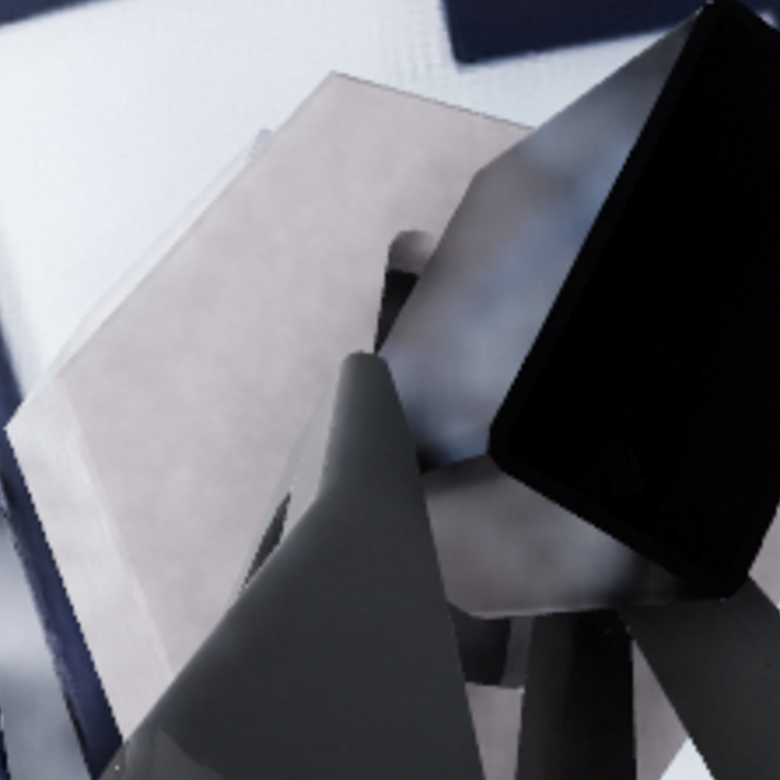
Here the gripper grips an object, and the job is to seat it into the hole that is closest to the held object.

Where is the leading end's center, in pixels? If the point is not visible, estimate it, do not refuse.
(485, 388)

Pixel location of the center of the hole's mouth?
(477, 461)

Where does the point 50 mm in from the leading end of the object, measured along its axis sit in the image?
(717, 292)

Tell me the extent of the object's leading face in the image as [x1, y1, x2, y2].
[289, 156, 660, 626]

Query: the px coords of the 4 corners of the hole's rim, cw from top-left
(392, 223), (614, 279), (560, 696), (325, 662)

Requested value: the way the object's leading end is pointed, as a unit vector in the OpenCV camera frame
[-0.42, 0.12, 0.90]

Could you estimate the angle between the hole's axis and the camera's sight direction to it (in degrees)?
22°

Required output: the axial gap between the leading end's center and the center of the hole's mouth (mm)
2 mm

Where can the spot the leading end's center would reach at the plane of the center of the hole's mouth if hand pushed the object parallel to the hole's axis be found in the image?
(479, 390)

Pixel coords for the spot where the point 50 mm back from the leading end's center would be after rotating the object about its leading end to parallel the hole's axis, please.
(719, 295)

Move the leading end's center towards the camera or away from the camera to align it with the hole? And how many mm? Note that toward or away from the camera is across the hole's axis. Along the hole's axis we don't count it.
towards, 3 mm

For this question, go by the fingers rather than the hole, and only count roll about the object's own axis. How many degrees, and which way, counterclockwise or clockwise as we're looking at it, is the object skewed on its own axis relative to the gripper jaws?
12 degrees clockwise

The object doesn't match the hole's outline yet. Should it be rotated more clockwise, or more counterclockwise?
It should be rotated more counterclockwise.

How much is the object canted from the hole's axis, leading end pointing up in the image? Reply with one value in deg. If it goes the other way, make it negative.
0
